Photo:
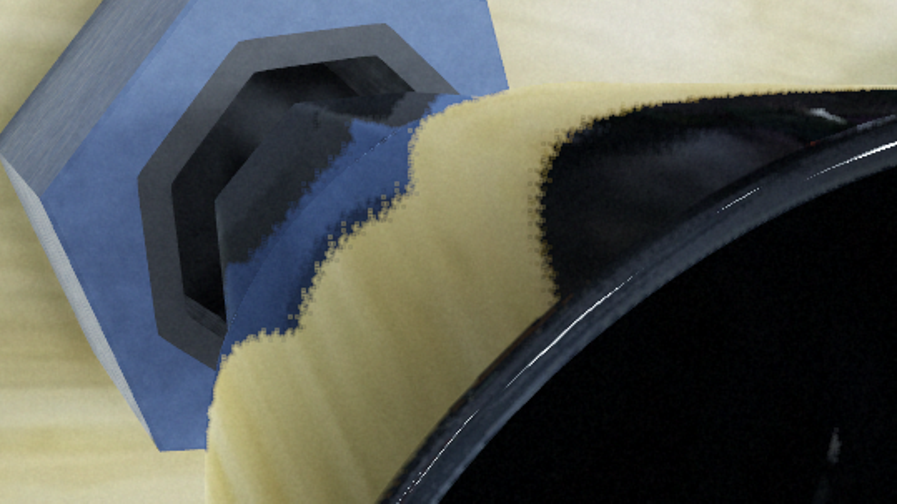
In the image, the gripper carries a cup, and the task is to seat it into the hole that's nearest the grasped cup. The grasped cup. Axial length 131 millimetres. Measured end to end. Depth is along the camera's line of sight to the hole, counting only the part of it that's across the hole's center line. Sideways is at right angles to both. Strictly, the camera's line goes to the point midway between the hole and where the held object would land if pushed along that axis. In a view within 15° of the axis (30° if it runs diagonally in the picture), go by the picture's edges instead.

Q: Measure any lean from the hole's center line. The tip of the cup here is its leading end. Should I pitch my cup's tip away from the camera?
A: No.
